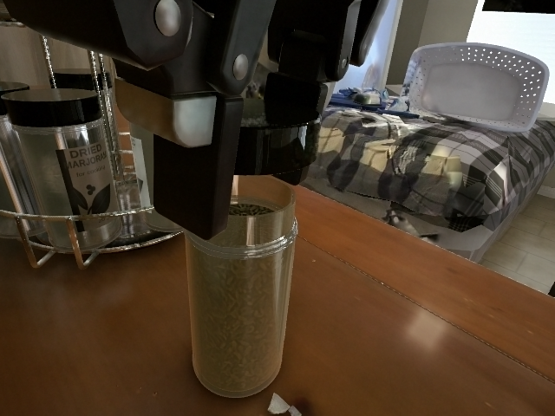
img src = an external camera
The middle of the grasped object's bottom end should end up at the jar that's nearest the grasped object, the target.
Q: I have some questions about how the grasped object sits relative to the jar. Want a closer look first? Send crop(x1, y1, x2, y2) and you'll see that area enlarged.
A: crop(180, 70, 410, 300)
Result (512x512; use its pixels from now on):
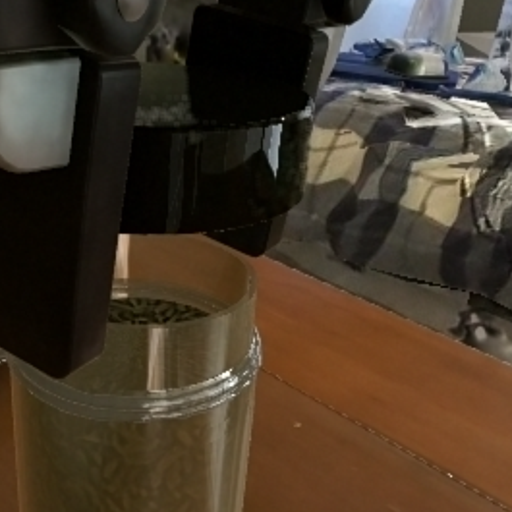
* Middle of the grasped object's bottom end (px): (149, 177)
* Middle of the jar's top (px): (138, 271)
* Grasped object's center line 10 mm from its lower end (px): (149, 107)
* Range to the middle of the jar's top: 12.0 cm
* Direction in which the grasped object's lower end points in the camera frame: [-0.05, 0.89, 0.46]
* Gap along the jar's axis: 18.2 mm
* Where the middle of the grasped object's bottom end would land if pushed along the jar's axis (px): (145, 292)
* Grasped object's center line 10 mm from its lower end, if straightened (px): (151, 107)
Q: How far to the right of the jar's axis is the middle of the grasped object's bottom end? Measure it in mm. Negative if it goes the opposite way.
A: 1.3
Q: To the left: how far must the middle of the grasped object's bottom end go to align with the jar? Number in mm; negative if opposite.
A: 1.3
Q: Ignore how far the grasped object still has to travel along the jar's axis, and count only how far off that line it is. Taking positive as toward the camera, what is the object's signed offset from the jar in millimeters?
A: +8.0 mm
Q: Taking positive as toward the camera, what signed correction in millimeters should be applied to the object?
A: -8.0 mm
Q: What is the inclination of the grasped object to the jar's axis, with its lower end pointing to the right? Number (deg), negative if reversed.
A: 1.3
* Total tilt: 1.4 degrees
